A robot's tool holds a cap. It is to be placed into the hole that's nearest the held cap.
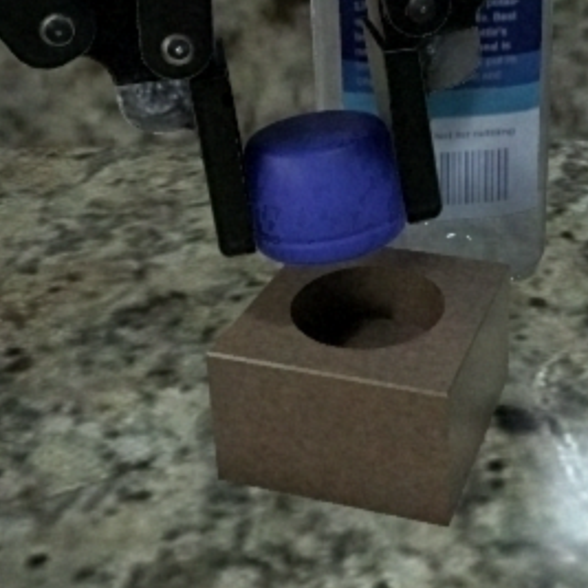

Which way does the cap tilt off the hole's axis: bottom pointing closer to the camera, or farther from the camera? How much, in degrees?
4.1° closer
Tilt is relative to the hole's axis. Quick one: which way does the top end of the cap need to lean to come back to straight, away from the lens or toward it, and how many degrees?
Toward the lens, 4.1°
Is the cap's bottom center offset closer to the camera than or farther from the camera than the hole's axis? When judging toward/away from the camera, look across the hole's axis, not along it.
closer
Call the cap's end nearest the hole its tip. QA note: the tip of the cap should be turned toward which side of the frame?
Left
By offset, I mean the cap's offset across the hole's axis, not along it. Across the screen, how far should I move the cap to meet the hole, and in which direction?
6.6 mm to the right
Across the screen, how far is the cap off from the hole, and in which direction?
6.6 mm to the left
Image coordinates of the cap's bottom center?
[332, 236]
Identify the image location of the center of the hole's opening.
[368, 304]
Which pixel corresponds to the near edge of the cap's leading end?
[332, 269]
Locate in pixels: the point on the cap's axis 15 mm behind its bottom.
[322, 166]
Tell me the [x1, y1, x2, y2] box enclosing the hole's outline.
[290, 265, 445, 349]
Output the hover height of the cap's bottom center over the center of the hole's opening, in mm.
18.4
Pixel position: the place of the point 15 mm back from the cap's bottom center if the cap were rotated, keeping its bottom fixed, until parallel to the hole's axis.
[329, 167]
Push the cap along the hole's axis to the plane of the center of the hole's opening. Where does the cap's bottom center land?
[336, 315]
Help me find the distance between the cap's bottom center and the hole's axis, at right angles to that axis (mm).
7.4
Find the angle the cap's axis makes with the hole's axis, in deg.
7.0
